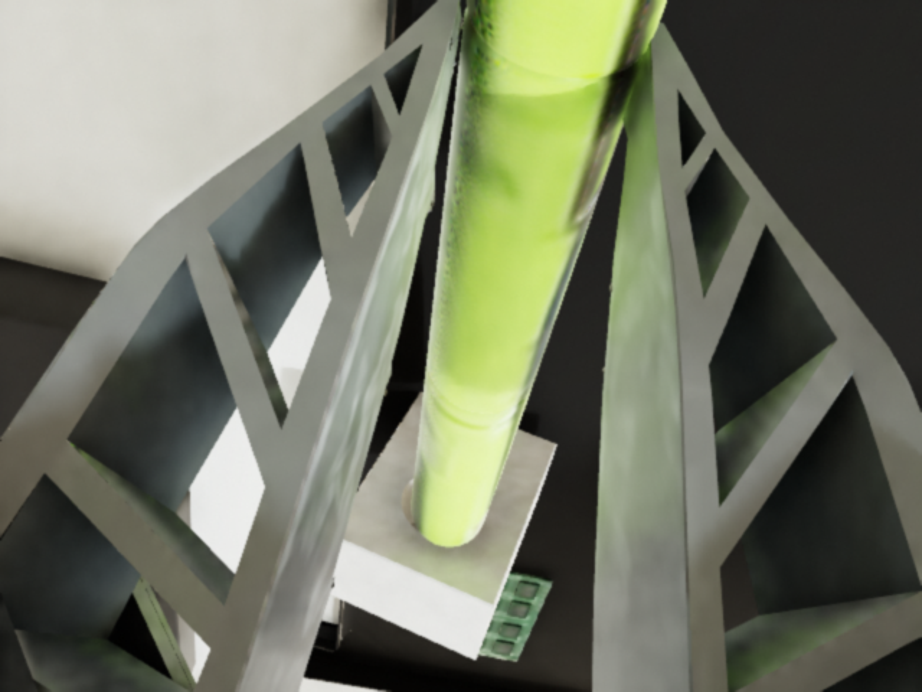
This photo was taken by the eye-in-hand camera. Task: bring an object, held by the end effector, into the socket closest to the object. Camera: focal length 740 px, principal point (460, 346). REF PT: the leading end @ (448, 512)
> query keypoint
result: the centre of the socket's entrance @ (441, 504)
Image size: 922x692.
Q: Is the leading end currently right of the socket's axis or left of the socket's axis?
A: Right
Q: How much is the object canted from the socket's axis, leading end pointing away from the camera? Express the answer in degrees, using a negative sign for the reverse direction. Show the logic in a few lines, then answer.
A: If it were straight, the object would be seen about 36° from end-on
It's seen about 21° from end-on
Its tail end leans 36 - 21 = 15° towards the camera, so its leading end points away from the camera
Answer: 15
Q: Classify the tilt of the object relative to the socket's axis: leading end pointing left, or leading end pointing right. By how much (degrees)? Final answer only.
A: 0°
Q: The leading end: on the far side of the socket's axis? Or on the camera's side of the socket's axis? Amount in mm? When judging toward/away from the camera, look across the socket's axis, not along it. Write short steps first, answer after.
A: Leading end at (448, 512), socket at (441, 504)
Gap along the axis ≈ 6.0 mm
Pushed straight in, it lands at (445, 526)
Its miss has a component of 20.5 px towards the camera
Scale that way ≈ 3.16 px/mm
Offset = 20.5 / 3.16 = 6.5 mm
Answer: Camera's side, 6.5 mm
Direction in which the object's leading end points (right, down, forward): [-0.10, 0.55, 0.83]
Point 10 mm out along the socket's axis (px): (446, 480)
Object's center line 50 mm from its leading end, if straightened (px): (481, 370)
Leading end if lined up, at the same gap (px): (444, 490)
